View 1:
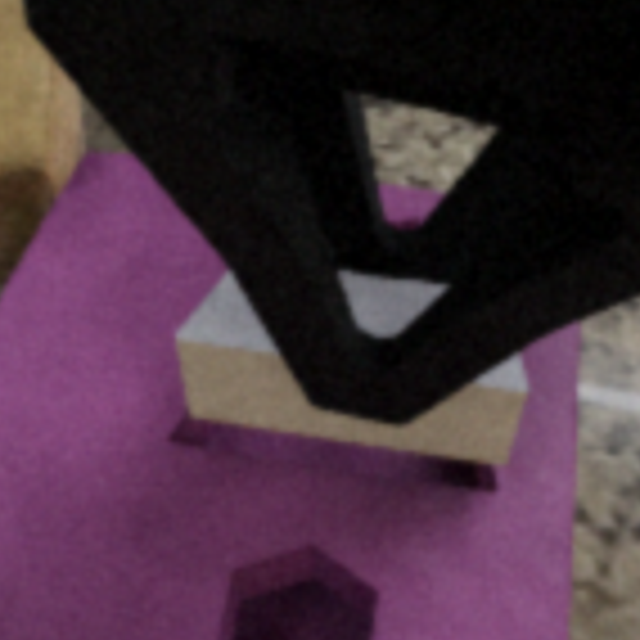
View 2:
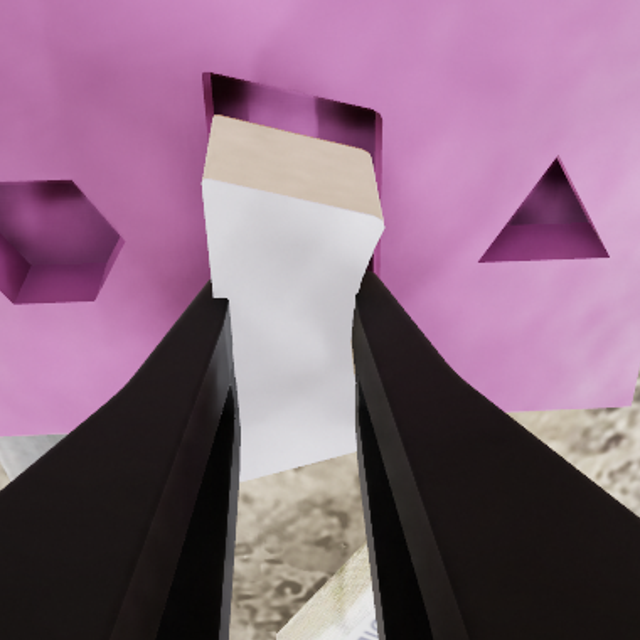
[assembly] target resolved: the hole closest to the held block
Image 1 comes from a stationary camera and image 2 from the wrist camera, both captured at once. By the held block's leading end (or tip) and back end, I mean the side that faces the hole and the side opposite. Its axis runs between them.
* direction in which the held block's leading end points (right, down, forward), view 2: [-0.07, -0.52, 0.85]
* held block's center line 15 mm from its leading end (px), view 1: (361, 322)
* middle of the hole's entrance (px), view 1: (343, 405)
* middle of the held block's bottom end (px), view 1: (357, 387)
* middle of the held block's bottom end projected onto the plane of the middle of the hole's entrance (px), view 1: (356, 408)
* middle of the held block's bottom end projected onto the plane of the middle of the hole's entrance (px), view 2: (298, 247)
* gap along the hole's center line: 5 mm
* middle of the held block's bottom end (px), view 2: (298, 266)
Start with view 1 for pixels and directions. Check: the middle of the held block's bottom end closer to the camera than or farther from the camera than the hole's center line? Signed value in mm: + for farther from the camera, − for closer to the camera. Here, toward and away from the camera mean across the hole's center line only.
-1
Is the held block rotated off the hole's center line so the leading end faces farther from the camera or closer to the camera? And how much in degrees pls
0°
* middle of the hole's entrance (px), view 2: (299, 235)
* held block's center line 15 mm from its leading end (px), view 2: (300, 330)
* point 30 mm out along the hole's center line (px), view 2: (302, 366)
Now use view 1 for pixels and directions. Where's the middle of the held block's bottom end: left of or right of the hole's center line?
right
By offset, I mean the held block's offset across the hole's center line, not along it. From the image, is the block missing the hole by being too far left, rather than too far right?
No
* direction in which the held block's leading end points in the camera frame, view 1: [-0.15, 0.56, 0.82]
